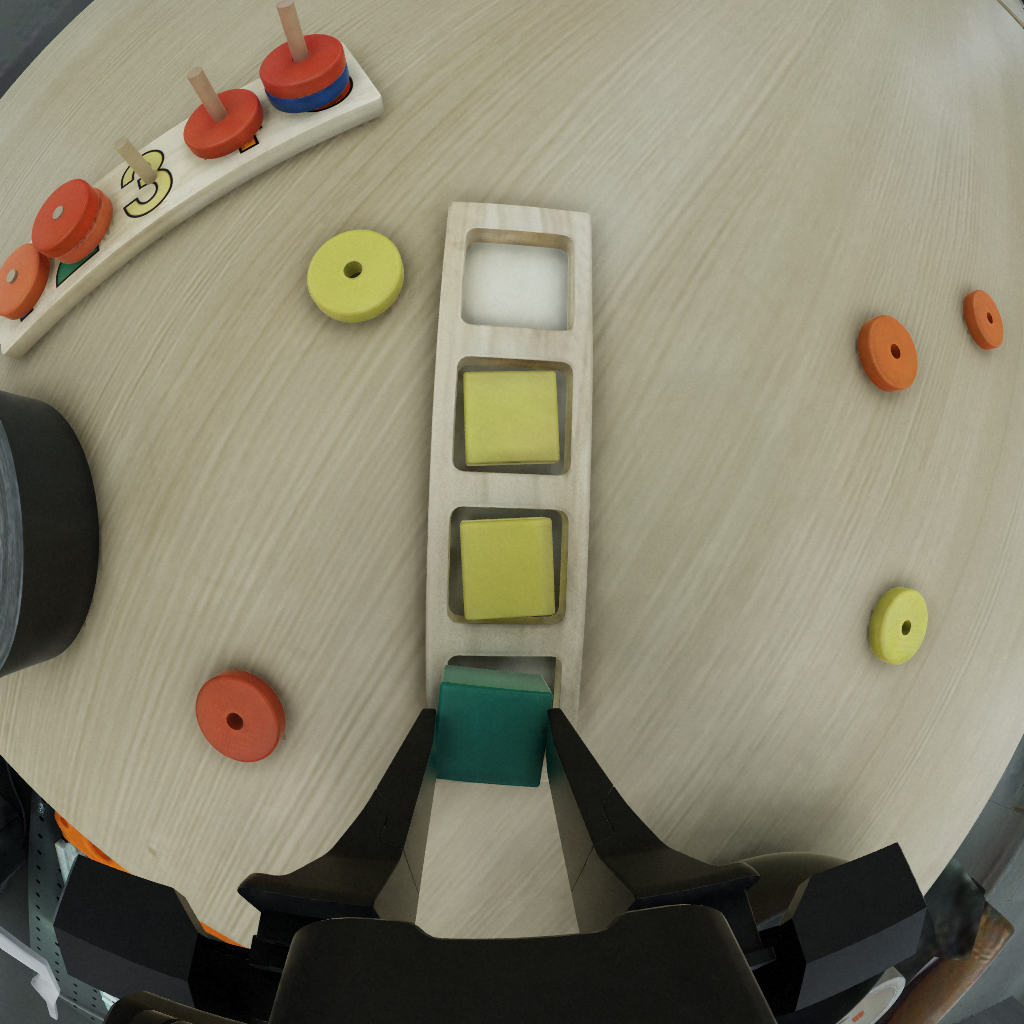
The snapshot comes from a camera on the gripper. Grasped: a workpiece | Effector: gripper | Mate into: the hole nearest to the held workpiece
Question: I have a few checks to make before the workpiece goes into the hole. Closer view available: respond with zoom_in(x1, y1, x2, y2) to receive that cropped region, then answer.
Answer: zoom_in(330, 600, 570, 840)
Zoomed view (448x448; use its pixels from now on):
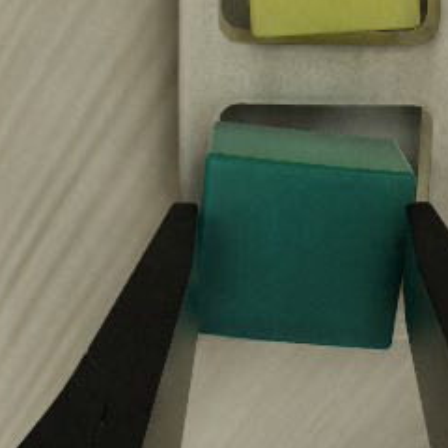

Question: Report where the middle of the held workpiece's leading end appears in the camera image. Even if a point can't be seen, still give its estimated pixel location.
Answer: (295, 211)

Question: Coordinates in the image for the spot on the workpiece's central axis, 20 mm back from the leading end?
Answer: (300, 248)

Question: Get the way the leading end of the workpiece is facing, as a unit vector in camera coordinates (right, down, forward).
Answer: [-0.08, 0.07, 0.99]

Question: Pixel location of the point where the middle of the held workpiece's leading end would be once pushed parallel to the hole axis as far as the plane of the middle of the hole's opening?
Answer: (295, 205)

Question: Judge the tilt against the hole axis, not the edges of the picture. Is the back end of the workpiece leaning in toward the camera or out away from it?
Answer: toward

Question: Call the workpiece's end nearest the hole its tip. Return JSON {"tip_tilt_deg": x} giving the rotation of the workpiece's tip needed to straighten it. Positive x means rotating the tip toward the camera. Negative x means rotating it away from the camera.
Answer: {"tip_tilt_deg": 5}

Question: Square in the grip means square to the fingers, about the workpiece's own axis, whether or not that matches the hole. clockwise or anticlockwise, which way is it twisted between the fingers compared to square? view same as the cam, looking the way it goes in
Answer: clockwise

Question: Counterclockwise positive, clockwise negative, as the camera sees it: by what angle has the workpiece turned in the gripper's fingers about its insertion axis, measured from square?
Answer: -6°

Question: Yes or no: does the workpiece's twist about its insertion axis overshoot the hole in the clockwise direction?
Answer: Yes

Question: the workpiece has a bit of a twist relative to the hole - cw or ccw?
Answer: cw

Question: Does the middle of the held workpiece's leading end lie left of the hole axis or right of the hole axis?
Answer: left

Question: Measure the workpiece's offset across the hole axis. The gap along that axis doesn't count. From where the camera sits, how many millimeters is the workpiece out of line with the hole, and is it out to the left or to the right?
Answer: 5 mm, to the left
